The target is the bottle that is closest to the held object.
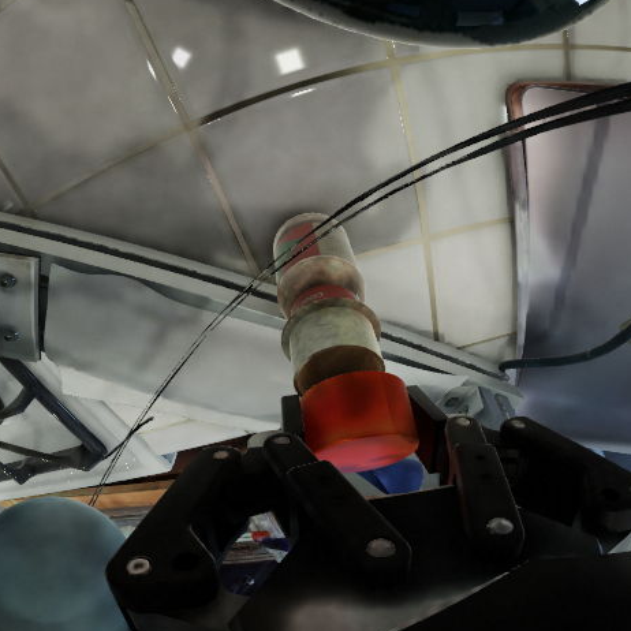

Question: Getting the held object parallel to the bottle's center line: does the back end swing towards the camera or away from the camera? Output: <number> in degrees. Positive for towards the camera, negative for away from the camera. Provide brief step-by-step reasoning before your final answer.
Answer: Leading end at [353, 398]
20 mm back along its center line: [361, 445]
If it were straight, that would be at [362, 440]
The difference has a component of 6.1 px away from the camera
At about 1.41 px/mm, that's 6.1 / 1.41 = 4.3 mm
Its back end leans asin(4.3 / 20) = 12° that way, so its leading end points towards the camera
=> +12
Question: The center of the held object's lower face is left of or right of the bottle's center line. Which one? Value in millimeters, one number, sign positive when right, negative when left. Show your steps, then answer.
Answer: Leading end at [353, 398], bottle at [340, 378]
Gap along the axis ≈ 8.7 mm
Pushed straight on, it lands at [349, 381]
Its miss has a component of 8.6 px right
Scale that way ≈ 2.45 px/mm
Offset = 8.6 / 2.45 = 3.5 mm
=> +3.5
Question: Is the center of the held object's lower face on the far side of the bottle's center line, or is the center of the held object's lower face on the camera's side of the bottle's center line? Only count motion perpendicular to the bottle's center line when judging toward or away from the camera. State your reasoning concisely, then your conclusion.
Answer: Leading end at [353, 398], bottle at [340, 378]
Gap along the axis ≈ 8.7 mm
Pushed straight on, it lands at [349, 381]
Its miss has a component of 4.9 px away from the camera
Scale that way ≈ 1.6 px/mm
Offset = 4.9 / 1.6 = 3.1 mm
=> Far side
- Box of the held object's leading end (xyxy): [299, 370, 405, 420]
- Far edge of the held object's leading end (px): [357, 418]
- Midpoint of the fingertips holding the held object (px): [349, 409]
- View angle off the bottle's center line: 49 degrees
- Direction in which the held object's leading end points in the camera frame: [-0.11, -0.86, 0.50]
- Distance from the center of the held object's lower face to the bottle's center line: 4.6 mm
